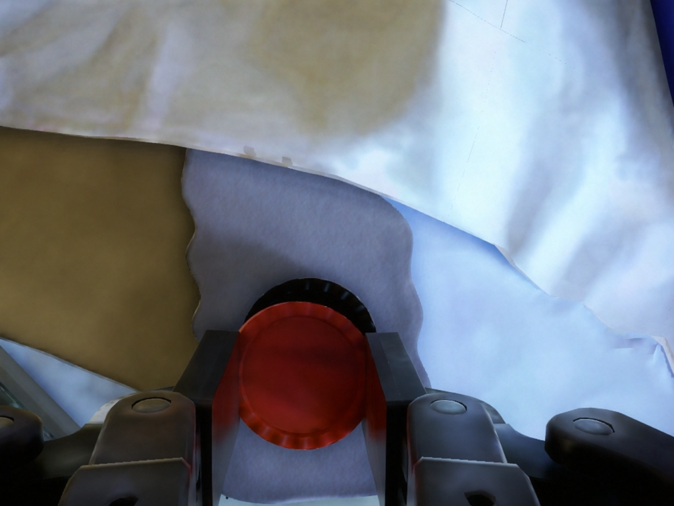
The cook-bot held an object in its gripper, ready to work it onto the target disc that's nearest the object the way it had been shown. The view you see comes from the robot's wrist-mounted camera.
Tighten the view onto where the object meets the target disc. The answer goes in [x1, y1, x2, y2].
[160, 186, 480, 506]
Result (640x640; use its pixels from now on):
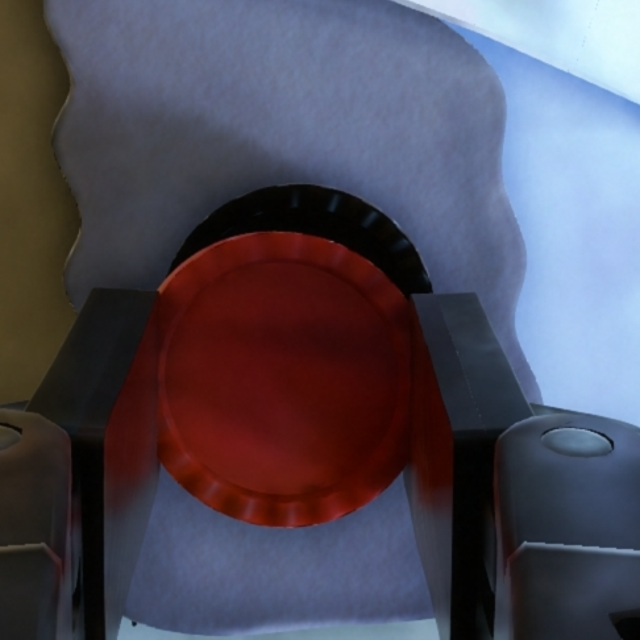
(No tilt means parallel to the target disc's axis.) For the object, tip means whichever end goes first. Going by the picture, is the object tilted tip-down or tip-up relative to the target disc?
tip-down
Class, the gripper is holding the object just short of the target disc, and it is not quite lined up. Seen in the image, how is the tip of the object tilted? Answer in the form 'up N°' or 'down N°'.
down 5°
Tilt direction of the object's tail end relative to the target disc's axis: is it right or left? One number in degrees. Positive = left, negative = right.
0
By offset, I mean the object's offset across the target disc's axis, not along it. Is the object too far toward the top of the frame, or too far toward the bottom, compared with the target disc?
Too far toward the bottom
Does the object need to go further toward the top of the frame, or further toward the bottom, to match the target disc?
Further toward the top
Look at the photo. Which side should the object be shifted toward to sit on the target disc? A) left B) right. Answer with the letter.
B
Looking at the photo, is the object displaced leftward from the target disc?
Yes
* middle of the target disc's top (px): [298, 322]
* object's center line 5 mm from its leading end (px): [276, 379]
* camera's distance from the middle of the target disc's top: 14.1 cm
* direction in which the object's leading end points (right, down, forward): [-0.05, 0.04, 1.00]
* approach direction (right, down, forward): [-0.05, -0.05, 1.00]
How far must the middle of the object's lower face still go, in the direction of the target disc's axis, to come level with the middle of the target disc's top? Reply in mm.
Hard to tell from nearly end-on: probably 0 to 6 mm. A look from the side would settle it.
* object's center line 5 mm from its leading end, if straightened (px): [276, 383]
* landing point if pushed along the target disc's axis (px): [277, 364]
